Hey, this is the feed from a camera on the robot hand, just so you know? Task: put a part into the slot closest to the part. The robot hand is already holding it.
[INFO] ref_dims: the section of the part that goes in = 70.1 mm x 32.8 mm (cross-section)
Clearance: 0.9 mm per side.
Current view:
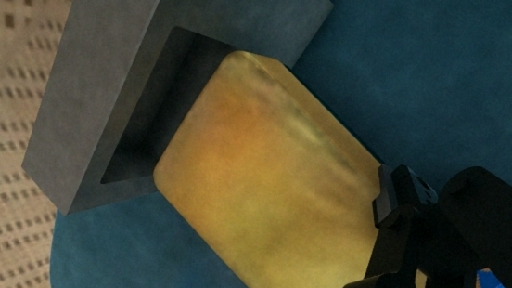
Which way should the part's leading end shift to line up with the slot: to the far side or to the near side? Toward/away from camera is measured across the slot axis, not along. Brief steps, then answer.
Leading end at [209, 115], slot at [168, 115]
Gap along the axis ≈ 9.5 mm
Pushed straight in, it lands at [194, 100]
Its miss has a component of 6.4 px to the far side
Scale that way ≈ 1.43 px/mm
Offset = 6.4 / 1.43 = 4.5 mm
Answer: Near side
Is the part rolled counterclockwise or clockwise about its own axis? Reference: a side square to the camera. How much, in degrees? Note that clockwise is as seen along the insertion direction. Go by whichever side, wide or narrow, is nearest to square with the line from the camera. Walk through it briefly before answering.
Across its leading end, its midline runs from [176, 165] to [250, 54]
Square to the camera, that would run from [154, 166] to [262, 65]
So it's rolled about 29° counterclockwise
Answer: 29° counterclockwise
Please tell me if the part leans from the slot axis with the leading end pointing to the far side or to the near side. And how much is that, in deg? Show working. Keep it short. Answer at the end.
If it were straight, the part would be seen about 61° from end-on
It's seen about 66° from end-on
Its tail end leans 66 - 61 = 5° to the far side, so its leading end points to the near side
Answer: 5° to the near side
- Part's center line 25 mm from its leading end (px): [250, 158]
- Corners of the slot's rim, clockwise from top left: [173, 24], [237, 46], [164, 172], [98, 185]
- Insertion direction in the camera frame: [-0.70, -0.70, 0.12]
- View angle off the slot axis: 57°
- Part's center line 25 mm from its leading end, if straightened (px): [250, 156]
